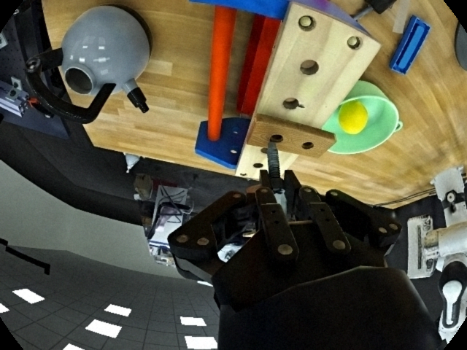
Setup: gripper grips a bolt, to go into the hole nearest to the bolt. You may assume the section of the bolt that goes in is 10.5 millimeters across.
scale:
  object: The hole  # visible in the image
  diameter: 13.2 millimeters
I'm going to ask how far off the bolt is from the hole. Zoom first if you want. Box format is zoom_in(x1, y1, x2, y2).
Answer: zoom_in(220, 100, 320, 200)
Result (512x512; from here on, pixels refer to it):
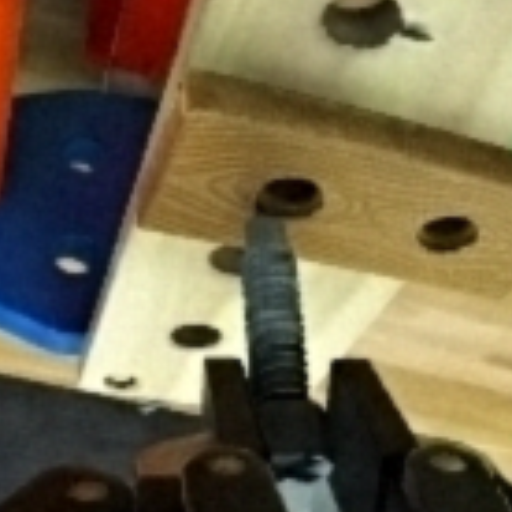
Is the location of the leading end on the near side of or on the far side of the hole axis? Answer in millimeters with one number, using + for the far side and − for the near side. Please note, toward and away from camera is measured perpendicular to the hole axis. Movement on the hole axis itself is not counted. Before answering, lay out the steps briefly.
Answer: Leading end at [264, 225], hole at [289, 199]
Gap along the axis ≈ 1.9 mm
Pushed straight in, it lands at [264, 217]
Its miss has a component of 16.9 px to the far side
Scale that way ≈ 2.91 px/mm
Offset = 16.9 / 2.91 = 5.8 mm
=> +5.8
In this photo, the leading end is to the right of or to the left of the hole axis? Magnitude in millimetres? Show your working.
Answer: Leading end at [264, 225], hole at [289, 199]
Gap along the axis ≈ 1.9 mm
Pushed straight in, it lands at [264, 217]
Its miss has a component of 26.3 px left
Scale that way ≈ 5.0 px/mm
Offset = 26.3 / 5.0 = 5.3 mm
=> Left, 5.3 mm
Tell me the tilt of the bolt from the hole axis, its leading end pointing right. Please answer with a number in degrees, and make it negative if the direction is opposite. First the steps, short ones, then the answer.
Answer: Leading end at [264, 225]
50 mm back along its center line: [284, 460]
If it were straight, that would be at [268, 462]
The difference has a component of 16.0 px right
At about 5.62 px/mm, that's 16.0 / 5.62 = 2.8 mm
Its back end leans asin(2.8 / 50) = 3° that way, so its leading end points left
=> -3
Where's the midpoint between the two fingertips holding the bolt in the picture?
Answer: [282, 410]
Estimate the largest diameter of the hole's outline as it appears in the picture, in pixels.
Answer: 67 px
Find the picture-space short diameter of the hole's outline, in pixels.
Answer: 39 px
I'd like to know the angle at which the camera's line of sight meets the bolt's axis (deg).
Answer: 55°
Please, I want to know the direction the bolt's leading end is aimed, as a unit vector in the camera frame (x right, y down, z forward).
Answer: [0.02, -0.90, 0.44]
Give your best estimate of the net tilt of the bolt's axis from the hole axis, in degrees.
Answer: 3°
